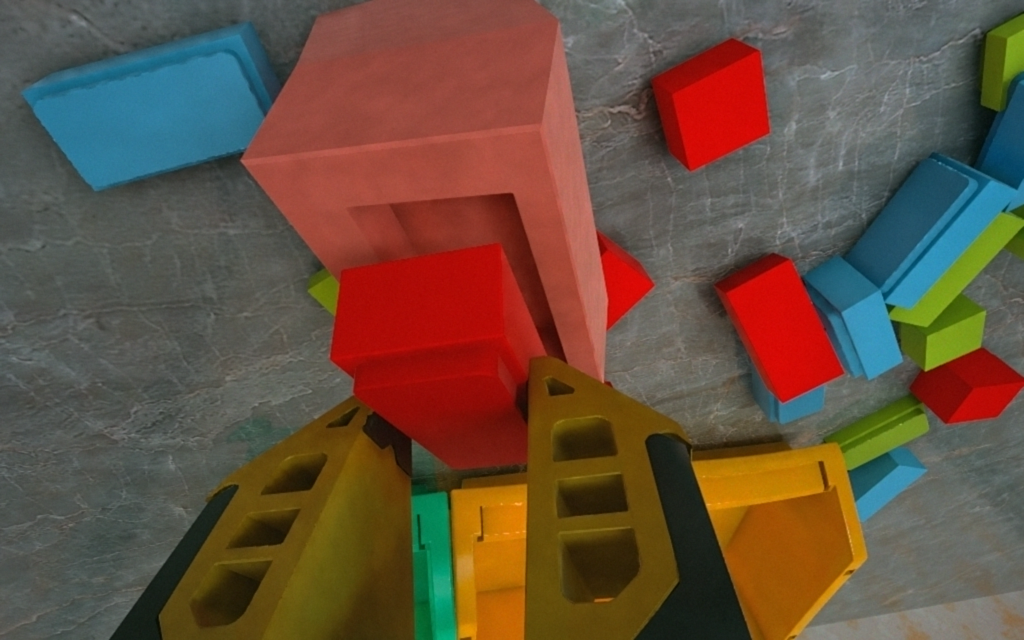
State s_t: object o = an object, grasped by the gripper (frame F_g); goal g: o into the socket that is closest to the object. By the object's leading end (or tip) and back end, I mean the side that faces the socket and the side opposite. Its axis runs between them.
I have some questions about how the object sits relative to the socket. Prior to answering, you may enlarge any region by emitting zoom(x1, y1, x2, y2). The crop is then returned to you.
zoom(230, 100, 650, 520)
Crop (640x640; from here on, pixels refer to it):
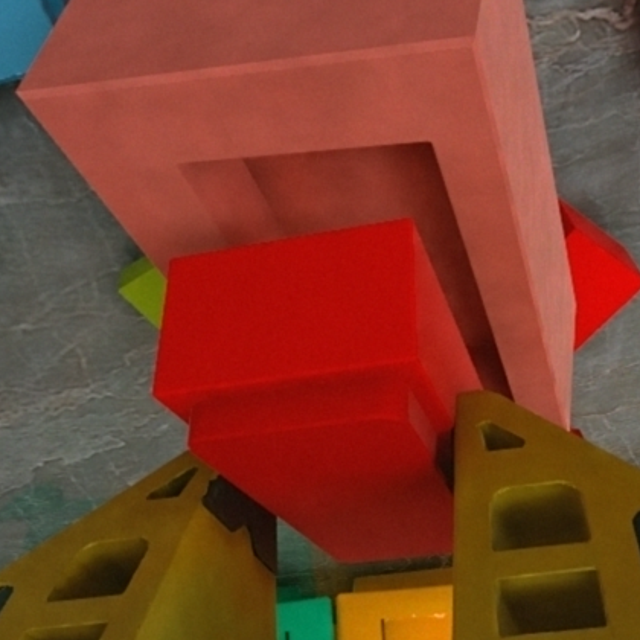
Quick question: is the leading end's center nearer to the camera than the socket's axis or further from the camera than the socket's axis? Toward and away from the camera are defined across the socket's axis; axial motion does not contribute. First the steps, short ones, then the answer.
Leading end at (363, 354), socket at (373, 305)
Gap along the axis ≈ 12.0 mm
Pushed straight in, it lands at (376, 292)
Its miss has a component of 13.0 px nearer to the camera
Scale that way ≈ 3.46 px/mm
Offset = 13.0 / 3.46 = 3.8 mm
=> Nearer
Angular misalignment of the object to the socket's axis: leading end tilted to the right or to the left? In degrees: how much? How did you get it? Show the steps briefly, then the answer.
Leading end at (363, 354)
20 mm back along its center line: (362, 478)
If it were straight, that would be at (338, 473)
The difference has a component of 25.4 px to the right
At about 7.04 px/mm, that's 25.4 / 7.04 = 3.6 mm
Its back end leans asin(3.6 / 20) = 10° that way, so its leading end points to the left
=> Left, 10 degrees
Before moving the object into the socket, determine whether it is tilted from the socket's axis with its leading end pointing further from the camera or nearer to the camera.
Nearer
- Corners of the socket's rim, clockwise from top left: (174, 163), (431, 140), (517, 407), (337, 407)
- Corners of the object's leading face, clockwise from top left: (168, 258), (411, 216), (496, 420), (332, 440)
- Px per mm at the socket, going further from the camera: 3.4
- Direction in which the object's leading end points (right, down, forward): [-0.04, -0.87, 0.49]
